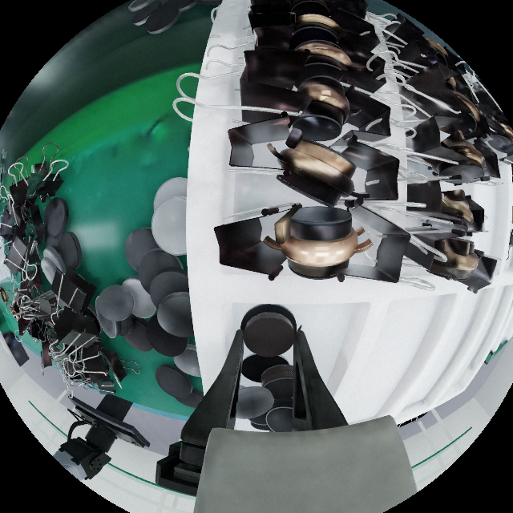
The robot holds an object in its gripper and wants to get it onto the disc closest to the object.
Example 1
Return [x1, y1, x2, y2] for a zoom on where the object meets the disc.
[210, 280, 310, 380]
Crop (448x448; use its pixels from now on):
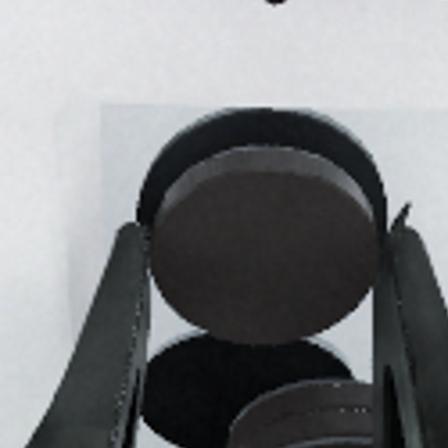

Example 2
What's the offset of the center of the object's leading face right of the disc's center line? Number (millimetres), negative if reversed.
0.0

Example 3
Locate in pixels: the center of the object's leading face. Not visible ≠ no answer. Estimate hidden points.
(264, 237)

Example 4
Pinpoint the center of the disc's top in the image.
(264, 226)

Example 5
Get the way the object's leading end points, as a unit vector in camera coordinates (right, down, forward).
[0.05, -0.25, 0.97]

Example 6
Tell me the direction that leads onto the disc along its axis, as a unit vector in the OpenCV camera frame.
[0.03, -0.25, 0.97]

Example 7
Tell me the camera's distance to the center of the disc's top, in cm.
14.1 cm

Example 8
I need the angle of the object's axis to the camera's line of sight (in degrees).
36.4 degrees

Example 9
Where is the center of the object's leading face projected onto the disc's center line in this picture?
(264, 236)

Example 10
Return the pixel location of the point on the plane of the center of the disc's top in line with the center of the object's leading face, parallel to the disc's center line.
(264, 227)

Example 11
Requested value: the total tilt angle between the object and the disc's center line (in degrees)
0.9 degrees
